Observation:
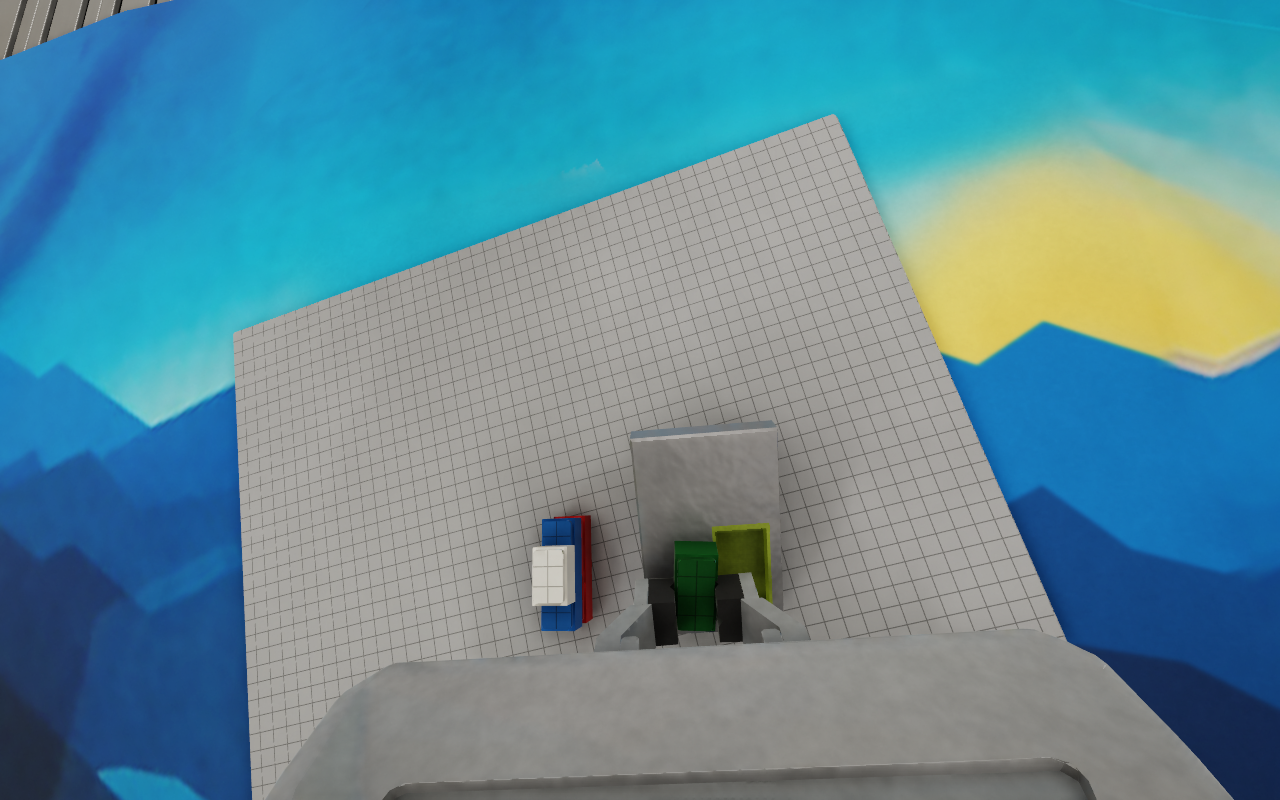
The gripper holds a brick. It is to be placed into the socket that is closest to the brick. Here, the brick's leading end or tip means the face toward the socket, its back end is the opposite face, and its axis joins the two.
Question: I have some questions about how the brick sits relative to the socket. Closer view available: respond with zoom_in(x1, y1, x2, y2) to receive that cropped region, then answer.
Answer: zoom_in(500, 470, 770, 740)
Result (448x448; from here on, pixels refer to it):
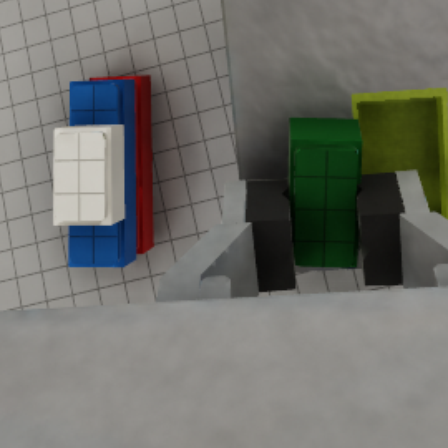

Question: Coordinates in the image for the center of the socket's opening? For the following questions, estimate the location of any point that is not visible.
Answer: (403, 168)

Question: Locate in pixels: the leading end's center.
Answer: (321, 180)

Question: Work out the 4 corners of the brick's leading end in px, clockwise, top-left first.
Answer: (289, 117), (358, 118), (353, 240), (286, 238)

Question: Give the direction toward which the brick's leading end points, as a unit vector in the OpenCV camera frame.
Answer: [0.04, -0.22, 0.97]

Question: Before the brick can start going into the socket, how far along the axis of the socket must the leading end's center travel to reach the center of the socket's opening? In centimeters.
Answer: 0.15 cm

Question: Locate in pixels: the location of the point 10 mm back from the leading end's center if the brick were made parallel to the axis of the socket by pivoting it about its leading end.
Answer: (324, 205)

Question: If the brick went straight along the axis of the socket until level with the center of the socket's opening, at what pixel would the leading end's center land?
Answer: (321, 176)

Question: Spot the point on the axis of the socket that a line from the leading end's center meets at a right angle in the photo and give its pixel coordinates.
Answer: (404, 171)

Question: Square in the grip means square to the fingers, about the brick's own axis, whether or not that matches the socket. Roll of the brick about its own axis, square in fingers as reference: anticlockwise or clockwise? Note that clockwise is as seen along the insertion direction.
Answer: Clockwise

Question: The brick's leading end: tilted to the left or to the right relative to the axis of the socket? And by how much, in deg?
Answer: 0.0 degrees

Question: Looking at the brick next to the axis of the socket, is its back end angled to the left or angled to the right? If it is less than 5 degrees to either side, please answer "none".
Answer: none

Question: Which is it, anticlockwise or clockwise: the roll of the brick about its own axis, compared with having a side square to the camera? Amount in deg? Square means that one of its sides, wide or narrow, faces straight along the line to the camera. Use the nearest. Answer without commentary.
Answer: 7.4 degrees clockwise

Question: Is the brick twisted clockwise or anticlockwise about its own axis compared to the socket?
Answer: Clockwise

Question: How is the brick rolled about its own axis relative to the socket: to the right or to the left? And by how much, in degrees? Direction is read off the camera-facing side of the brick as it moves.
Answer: 5.6 degrees right

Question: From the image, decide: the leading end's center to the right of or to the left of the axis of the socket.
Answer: Left

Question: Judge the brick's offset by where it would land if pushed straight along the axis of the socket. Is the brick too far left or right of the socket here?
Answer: left
